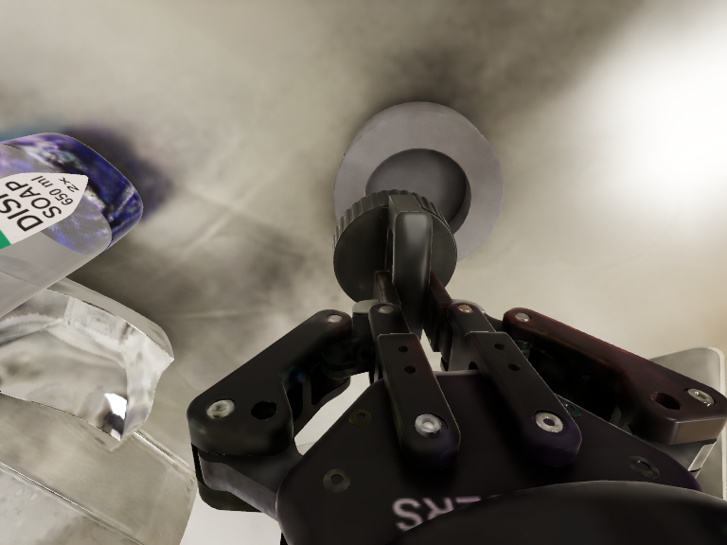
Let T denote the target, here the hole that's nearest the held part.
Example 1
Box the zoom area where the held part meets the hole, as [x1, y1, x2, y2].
[240, 80, 510, 350]
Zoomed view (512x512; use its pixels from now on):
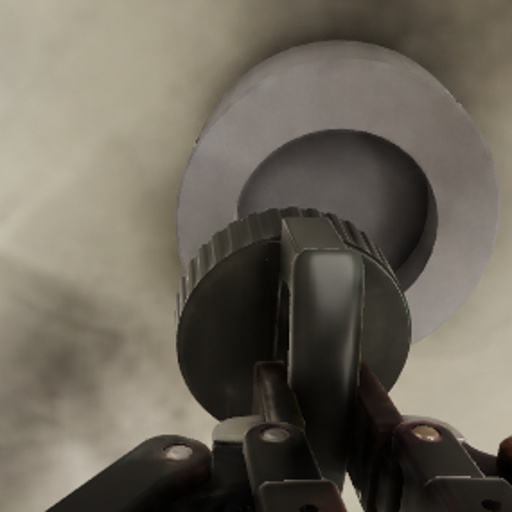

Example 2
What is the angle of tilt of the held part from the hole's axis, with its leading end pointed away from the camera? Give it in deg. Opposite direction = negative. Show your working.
Leading end at (285, 313)
50 mm back along its center line: (310, 403)
If it were straight, that would be at (283, 409)
The difference has a component of 4.1 px nearer to the camera
At about 3.21 px/mm, that's 4.1 / 3.21 = 1.3 mm
Its tail end leans asin(1.3 / 50) = 1° that way, so its leading end points further from the camera
=> 1

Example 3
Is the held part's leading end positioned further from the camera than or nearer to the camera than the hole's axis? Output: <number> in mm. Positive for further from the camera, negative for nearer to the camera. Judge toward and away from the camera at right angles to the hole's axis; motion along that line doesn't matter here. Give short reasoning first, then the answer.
Leading end at (285, 313), hole at (333, 232)
Gap along the axis ≈ 37.4 mm
Pushed straight in, it lands at (286, 263)
Its miss has a component of 27.6 px further from the camera
Scale that way ≈ 2.63 px/mm
Offset = 27.6 / 2.63 = 10.5 mm
=> 10.5

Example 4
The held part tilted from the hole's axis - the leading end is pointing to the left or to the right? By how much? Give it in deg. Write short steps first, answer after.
Leading end at (285, 313)
50 mm back along its center line: (310, 403)
If it were straight, that would be at (283, 409)
The difference has a component of 27.7 px to the right
At about 4.01 px/mm, that's 27.7 / 4.01 = 6.9 mm
Its tail end leans asin(6.9 / 50) = 8° that way, so its leading end points to the left
=> Left, 8 deg

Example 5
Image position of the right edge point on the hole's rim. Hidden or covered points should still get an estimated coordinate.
(437, 225)

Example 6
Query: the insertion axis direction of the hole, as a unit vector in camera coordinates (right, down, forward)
[0.07, -0.55, 0.83]

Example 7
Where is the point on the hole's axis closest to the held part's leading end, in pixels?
(339, 280)
